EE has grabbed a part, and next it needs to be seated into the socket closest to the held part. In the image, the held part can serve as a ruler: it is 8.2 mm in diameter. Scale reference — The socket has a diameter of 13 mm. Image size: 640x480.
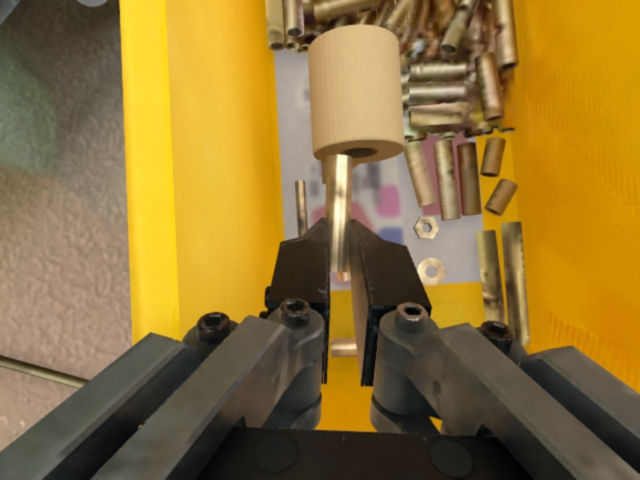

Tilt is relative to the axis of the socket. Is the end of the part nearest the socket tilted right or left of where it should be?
right
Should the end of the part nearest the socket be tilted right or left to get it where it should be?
left
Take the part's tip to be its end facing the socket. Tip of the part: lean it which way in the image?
Left
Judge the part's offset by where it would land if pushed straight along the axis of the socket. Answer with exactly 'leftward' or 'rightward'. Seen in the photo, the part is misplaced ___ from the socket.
leftward
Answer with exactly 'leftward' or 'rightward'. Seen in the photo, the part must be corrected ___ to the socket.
rightward
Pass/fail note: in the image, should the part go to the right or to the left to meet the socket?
To the right
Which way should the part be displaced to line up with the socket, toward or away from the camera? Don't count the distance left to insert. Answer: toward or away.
away
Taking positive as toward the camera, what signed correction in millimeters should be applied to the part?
-5 mm
